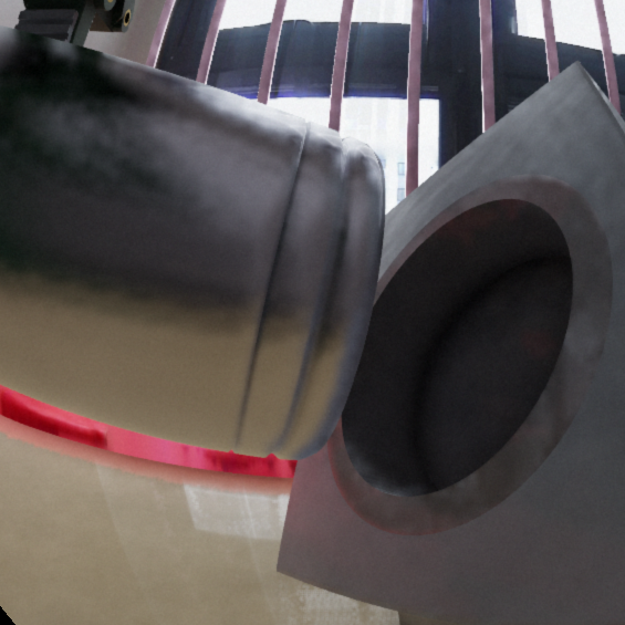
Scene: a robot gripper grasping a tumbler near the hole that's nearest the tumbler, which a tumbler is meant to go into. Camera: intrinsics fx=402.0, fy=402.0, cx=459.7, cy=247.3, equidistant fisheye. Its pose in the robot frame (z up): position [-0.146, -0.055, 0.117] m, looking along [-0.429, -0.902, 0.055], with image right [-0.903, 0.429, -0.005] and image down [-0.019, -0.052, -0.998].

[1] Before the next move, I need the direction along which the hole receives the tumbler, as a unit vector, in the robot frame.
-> [-0.85, -0.15, -0.51]
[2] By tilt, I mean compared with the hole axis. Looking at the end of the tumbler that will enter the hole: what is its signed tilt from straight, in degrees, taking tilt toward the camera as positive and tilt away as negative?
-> 2°
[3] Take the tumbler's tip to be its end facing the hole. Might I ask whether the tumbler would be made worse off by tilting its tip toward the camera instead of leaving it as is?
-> Yes
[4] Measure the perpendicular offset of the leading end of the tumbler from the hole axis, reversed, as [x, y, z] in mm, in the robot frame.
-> [-3.6, 8.0, 3.6]
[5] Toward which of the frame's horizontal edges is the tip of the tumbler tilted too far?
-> Toward the top edge
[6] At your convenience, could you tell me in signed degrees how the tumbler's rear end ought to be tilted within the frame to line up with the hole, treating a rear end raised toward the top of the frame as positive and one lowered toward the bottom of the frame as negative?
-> +17°
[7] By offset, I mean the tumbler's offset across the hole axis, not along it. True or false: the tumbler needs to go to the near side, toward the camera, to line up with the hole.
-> True
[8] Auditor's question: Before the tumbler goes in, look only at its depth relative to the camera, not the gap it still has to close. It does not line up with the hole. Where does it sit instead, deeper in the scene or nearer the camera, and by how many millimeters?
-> Deeper in the scene, 8.0 mm
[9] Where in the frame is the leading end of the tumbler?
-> x=325, y=300
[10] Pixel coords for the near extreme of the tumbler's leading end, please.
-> x=373, y=339
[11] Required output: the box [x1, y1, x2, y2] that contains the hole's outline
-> [341, 198, 572, 495]
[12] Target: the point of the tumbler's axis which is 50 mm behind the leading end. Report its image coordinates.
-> x=89, y=232
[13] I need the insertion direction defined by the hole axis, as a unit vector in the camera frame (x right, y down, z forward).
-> [0.70, 0.53, 0.47]
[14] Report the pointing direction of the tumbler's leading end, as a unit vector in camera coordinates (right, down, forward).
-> [0.82, 0.27, 0.50]
